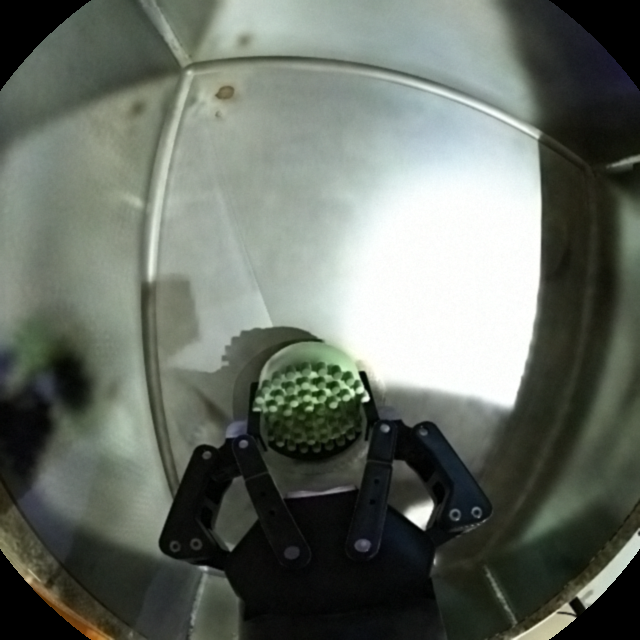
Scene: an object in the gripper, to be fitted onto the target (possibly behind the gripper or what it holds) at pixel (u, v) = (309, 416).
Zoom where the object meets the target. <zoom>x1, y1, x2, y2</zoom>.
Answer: <zoom>190, 210, 550, 570</zoom>
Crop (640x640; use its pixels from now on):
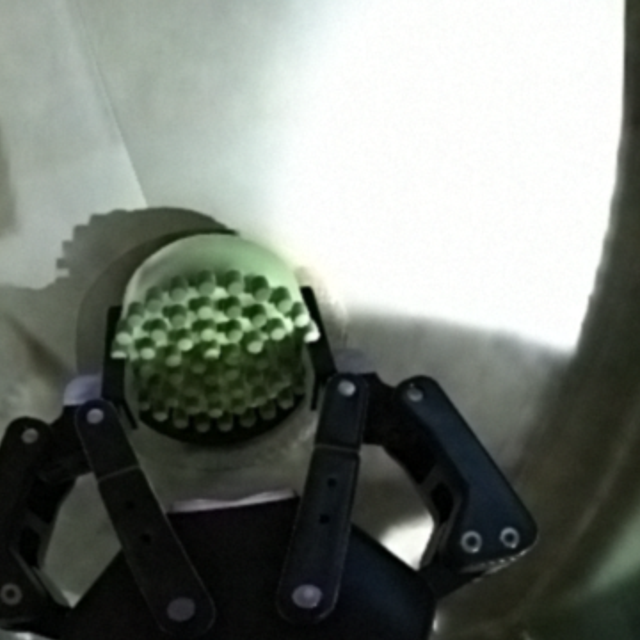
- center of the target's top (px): (212, 367)
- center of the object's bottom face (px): (212, 305)
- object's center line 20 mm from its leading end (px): (215, 342)
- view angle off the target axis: 30.4°
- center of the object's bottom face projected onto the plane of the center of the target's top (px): (212, 293)
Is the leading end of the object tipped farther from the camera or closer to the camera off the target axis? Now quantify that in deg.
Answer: 14.2° closer
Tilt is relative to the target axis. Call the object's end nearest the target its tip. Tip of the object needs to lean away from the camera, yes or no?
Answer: Yes
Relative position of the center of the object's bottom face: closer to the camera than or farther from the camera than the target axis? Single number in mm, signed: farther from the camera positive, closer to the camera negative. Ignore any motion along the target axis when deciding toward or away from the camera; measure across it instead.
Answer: -32.6
